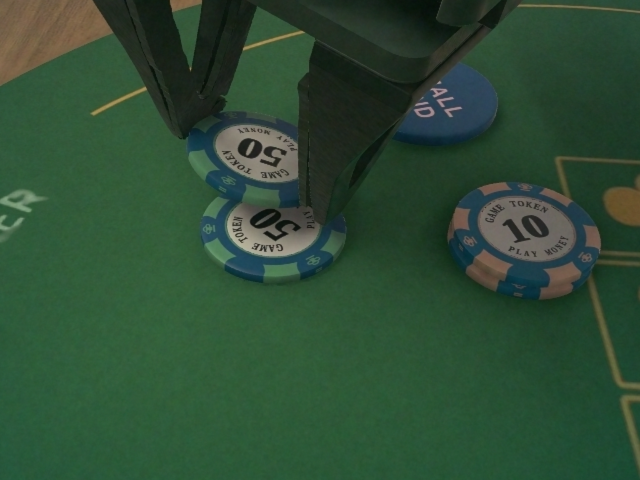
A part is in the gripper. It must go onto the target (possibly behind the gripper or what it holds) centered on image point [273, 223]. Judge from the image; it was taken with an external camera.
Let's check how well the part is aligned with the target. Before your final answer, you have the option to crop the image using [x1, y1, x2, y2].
[90, 70, 410, 390]
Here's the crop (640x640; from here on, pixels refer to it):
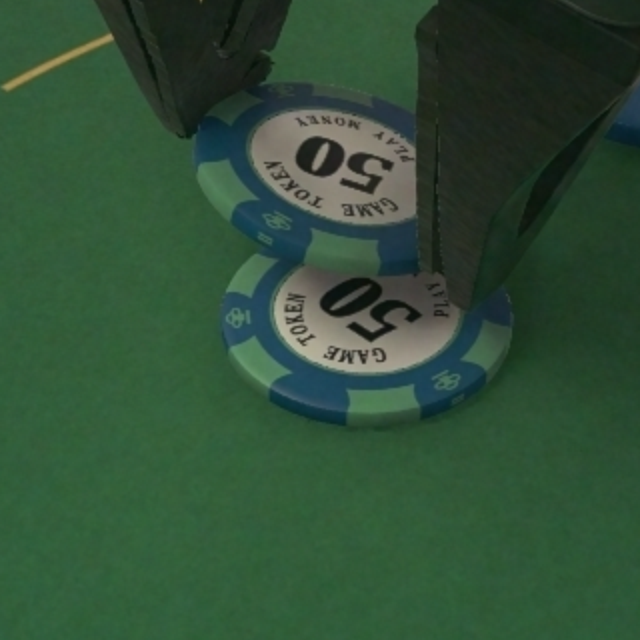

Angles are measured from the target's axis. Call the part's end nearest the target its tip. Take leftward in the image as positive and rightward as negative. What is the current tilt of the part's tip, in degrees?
13.8°

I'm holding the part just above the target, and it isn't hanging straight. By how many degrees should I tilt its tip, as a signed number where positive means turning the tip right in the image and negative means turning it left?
13.8°

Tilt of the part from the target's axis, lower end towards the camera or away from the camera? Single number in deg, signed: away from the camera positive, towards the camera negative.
-2.3

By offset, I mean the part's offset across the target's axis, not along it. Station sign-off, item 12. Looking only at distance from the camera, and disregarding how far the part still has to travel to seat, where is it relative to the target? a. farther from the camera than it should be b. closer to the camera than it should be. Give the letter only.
a

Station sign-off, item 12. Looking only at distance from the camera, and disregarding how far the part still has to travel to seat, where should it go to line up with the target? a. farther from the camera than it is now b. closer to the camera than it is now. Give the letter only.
b

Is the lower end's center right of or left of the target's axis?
left

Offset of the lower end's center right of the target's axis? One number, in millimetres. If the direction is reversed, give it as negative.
-4
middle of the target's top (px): (366, 307)
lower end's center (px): (337, 183)
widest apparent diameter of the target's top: 293 px
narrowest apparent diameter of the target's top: 195 px
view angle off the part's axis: 55.3 degrees
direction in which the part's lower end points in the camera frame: [-0.27, 0.74, 0.62]
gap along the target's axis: 13 mm
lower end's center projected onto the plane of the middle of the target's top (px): (338, 255)
